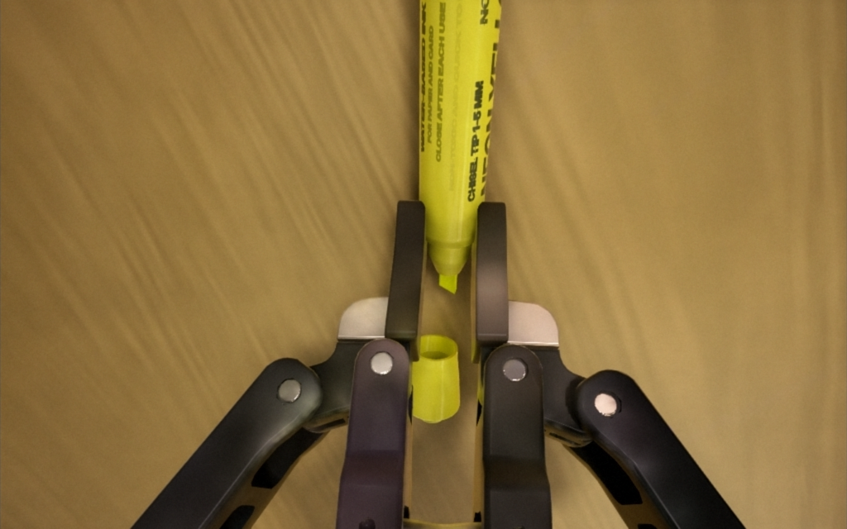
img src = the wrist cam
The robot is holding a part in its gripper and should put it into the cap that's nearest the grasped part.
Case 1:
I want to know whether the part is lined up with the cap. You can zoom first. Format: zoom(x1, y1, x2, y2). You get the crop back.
zoom(280, 160, 520, 400)
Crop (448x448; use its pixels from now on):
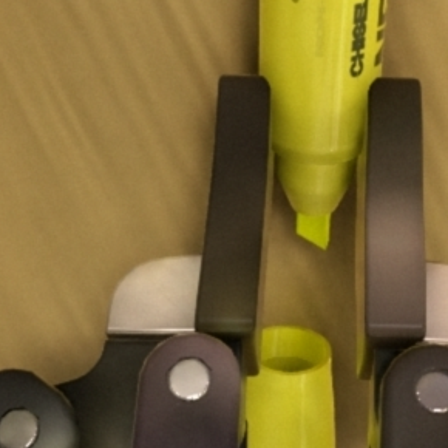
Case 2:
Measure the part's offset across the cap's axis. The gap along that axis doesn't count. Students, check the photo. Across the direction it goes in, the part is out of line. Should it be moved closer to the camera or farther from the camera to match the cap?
Farther
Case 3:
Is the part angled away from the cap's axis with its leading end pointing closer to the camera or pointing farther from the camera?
Farther
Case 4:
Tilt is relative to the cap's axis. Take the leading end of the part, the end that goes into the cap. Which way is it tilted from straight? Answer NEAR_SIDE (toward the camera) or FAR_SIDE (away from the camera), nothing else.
FAR_SIDE
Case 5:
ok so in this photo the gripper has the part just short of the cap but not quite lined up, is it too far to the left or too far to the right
too far to the right
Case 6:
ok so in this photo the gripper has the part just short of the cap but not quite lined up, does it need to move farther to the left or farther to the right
farther to the left
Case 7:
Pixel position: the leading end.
[318, 243]
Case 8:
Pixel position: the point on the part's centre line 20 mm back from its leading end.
[323, 136]
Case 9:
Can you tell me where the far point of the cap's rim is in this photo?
[289, 328]
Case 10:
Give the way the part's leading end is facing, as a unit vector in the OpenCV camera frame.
[-0.01, 0.81, 0.58]
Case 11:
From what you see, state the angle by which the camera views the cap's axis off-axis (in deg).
55
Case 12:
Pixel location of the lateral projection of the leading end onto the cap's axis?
[293, 233]
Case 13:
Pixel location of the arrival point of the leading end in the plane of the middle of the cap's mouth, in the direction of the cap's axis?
[311, 361]
